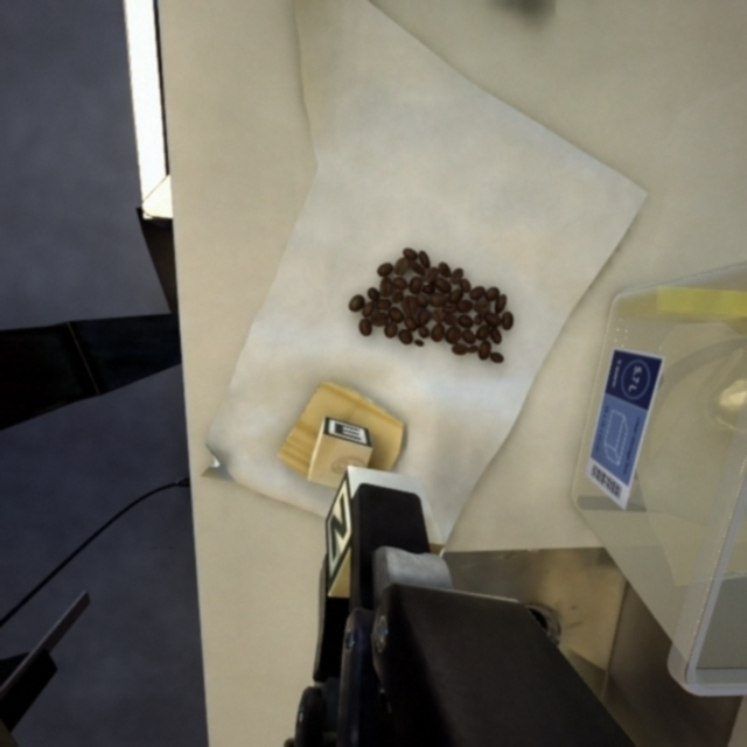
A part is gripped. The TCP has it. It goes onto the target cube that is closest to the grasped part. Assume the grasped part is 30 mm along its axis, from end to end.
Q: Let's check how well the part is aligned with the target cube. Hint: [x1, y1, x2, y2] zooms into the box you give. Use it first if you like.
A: [220, 360, 500, 640]
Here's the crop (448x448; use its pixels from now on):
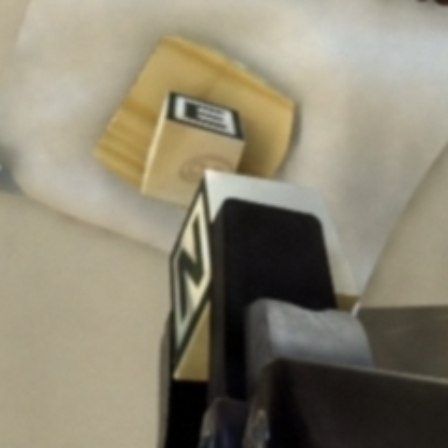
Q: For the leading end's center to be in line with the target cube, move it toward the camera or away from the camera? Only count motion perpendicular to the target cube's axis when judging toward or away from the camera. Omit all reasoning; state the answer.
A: away
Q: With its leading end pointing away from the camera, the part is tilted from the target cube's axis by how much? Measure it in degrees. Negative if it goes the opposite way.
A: -16
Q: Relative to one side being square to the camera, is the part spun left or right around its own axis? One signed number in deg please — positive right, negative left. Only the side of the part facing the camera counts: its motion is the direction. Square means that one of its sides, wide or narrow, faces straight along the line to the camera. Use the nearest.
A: 27
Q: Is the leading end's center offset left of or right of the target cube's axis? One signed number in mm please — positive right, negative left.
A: 13.1
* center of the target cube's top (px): (193, 169)
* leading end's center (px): (243, 223)
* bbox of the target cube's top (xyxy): [139, 118, 247, 217]
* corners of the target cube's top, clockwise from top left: (164, 118), (247, 141), (221, 217), (139, 197)
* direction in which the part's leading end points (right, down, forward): [-0.15, -0.45, 0.88]
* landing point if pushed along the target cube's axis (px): (229, 135)
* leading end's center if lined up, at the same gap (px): (194, 270)
